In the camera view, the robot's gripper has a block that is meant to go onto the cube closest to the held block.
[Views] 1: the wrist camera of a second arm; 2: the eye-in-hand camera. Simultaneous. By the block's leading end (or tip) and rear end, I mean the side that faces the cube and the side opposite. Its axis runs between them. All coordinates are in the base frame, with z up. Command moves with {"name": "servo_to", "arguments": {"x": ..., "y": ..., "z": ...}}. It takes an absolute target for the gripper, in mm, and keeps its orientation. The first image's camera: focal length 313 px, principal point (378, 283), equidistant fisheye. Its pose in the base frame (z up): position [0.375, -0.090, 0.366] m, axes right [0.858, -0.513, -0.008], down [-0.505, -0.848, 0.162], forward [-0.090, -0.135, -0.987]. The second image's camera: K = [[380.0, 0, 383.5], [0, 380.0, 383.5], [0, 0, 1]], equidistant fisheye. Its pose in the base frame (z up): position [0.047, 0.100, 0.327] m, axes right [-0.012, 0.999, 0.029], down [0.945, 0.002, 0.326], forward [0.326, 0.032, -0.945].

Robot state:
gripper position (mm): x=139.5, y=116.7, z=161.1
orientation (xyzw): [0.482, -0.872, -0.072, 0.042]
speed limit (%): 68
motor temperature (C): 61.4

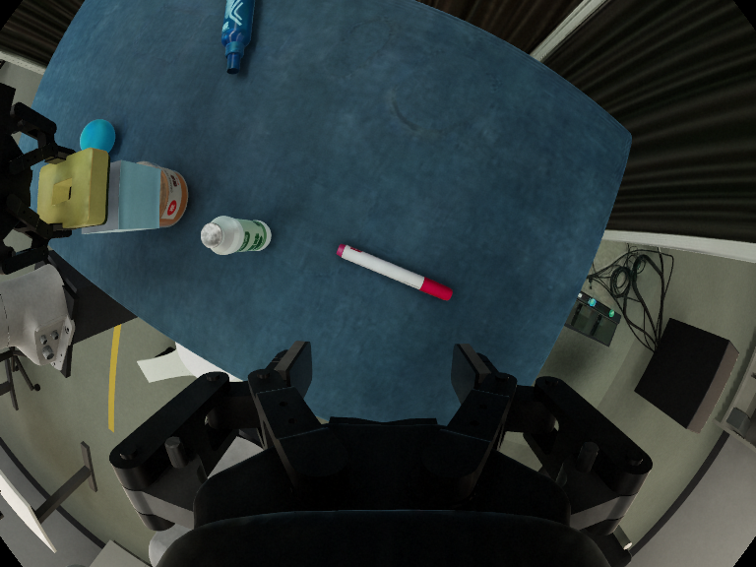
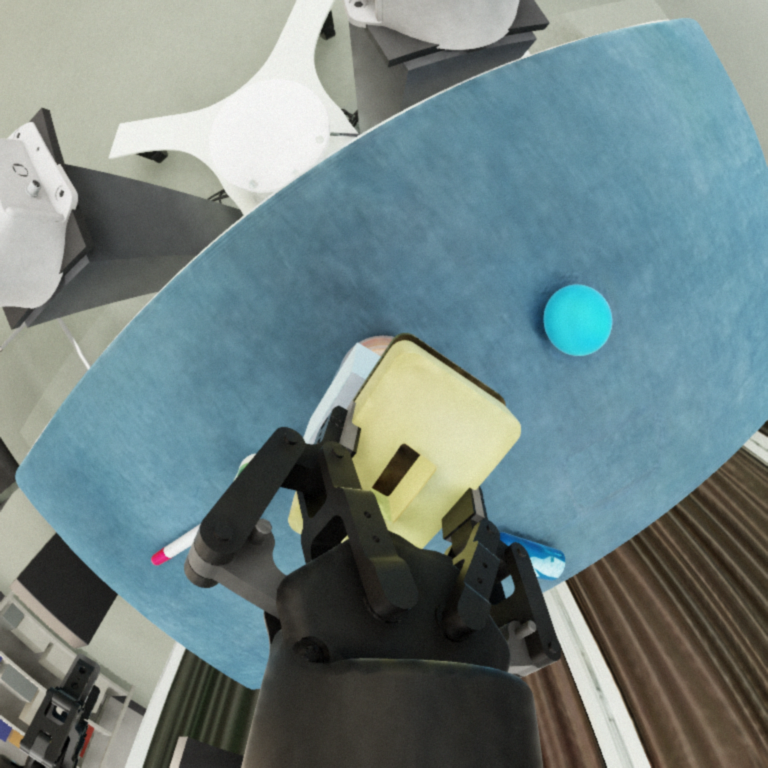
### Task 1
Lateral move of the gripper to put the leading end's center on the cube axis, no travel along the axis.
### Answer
{"name": "servo_to", "arguments": {"x": 150.5, "y": 104.6, "z": 161.1}}
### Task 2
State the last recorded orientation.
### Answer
[0.482, -0.872, -0.072, 0.042]
